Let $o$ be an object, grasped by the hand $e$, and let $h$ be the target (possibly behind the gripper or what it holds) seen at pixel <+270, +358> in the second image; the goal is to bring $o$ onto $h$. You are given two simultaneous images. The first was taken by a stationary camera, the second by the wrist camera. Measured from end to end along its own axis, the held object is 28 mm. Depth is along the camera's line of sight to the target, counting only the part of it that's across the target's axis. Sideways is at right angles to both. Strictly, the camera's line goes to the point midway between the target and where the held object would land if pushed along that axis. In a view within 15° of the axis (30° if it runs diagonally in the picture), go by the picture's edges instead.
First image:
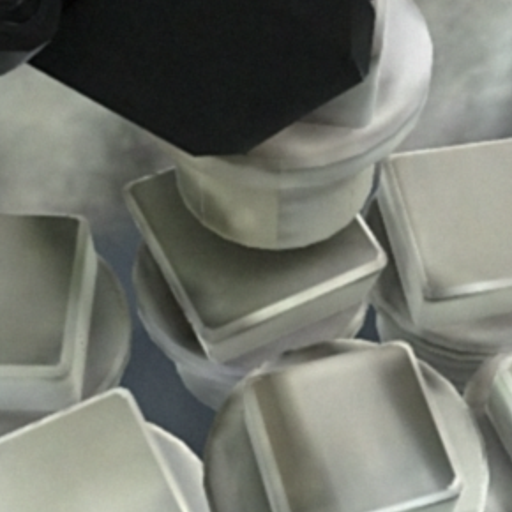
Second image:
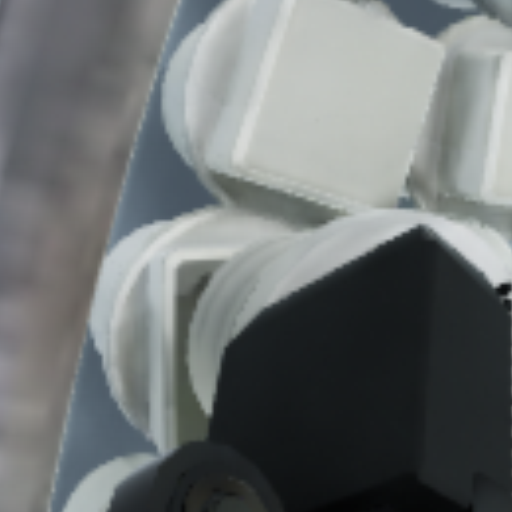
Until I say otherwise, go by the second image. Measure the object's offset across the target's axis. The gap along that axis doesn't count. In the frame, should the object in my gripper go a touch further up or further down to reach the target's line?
down
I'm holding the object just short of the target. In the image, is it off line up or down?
up
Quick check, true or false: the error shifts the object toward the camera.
True
